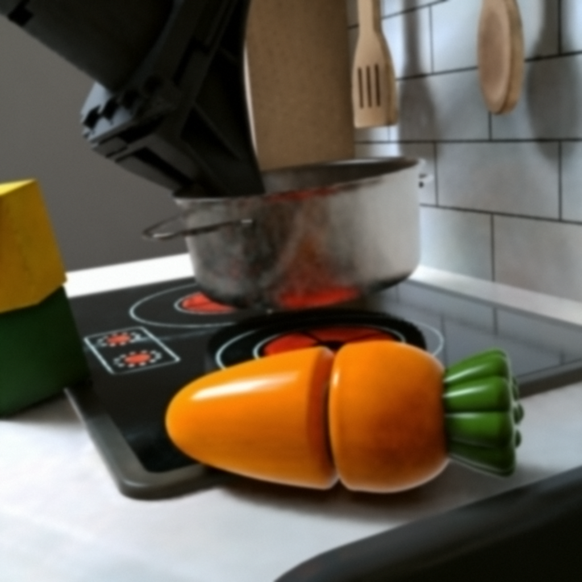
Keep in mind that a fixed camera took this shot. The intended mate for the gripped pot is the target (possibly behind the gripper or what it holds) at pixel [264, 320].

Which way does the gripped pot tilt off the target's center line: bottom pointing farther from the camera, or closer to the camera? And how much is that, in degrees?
1.2 degrees farther

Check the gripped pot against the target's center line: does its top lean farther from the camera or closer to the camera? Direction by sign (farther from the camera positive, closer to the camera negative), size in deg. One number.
-1.2

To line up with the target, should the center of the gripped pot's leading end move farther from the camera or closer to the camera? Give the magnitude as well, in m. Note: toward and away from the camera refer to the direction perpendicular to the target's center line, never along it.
0.0195 m closer

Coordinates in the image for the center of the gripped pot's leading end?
[310, 281]

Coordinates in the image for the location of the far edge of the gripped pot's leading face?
[305, 261]

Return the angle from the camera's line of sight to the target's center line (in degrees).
75.5

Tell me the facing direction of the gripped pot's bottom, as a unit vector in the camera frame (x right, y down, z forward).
[0.13, 0.96, 0.24]

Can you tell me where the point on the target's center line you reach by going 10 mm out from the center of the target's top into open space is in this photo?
[262, 299]

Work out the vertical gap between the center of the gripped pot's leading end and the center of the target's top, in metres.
0.0122

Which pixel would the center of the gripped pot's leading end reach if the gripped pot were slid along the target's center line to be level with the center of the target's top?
[312, 306]

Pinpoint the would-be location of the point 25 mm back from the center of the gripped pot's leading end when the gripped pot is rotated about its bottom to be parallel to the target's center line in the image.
[305, 231]

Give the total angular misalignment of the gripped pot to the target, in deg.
2.7
